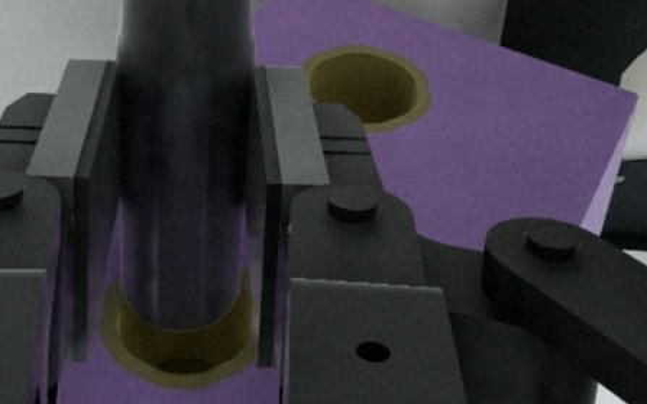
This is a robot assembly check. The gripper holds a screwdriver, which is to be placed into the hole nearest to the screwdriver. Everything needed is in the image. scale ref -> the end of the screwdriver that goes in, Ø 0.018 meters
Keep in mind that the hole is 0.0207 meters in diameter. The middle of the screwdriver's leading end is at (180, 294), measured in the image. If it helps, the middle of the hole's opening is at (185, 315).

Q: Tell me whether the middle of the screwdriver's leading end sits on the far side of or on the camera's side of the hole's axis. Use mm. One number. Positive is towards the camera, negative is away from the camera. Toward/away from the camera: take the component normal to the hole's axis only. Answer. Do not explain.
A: -3.2

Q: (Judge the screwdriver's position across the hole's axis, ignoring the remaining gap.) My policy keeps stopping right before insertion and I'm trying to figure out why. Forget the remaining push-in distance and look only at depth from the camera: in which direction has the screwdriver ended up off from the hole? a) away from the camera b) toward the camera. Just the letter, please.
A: a

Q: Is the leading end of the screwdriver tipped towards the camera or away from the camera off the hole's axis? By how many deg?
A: 0°

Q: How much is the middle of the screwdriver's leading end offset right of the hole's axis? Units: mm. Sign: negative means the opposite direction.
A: -0.7

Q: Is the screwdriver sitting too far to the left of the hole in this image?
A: Yes

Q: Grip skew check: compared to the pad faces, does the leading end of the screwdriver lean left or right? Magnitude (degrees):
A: 0°

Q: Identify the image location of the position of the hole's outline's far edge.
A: (185, 261)

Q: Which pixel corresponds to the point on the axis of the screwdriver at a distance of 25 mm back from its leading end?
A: (183, 172)

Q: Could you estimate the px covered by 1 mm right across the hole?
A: 6.7

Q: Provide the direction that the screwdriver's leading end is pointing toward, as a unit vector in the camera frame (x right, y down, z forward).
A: [-0.04, 0.84, 0.54]
